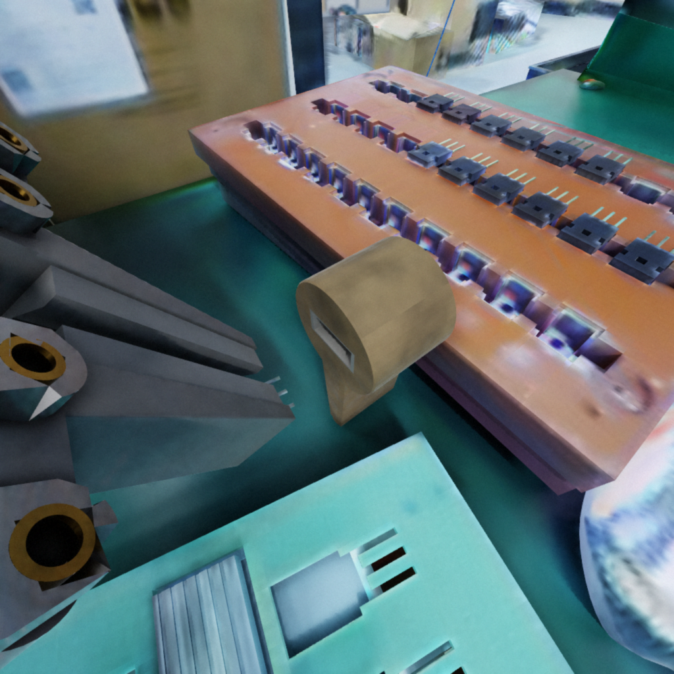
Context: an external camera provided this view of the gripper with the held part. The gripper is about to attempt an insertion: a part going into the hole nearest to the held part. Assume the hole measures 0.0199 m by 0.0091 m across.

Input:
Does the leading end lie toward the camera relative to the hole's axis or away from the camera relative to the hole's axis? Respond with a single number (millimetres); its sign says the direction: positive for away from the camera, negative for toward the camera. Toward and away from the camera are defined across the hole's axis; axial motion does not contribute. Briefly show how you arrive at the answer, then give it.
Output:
Leading end at [286, 390], hole at [331, 340]
Gap along the axis ≈ 18.4 mm
Pushed straight in, it lands at [331, 361]
Its miss has a component of 11.1 px away from the camera
Scale that way ≈ 0.95 px/mm
Offset = 11.1 / 0.95 = 11.7 mm
Answer: 11.7
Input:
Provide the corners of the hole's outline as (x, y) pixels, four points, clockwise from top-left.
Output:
[312, 312], [351, 353], [350, 369], [314, 329]
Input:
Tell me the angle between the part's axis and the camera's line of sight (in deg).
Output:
82°
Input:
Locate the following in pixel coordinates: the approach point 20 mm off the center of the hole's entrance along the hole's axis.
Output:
[277, 374]
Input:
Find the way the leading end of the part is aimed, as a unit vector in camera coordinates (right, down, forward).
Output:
[0.86, -0.38, 0.34]
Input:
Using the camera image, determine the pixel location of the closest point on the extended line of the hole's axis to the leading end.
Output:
[281, 371]
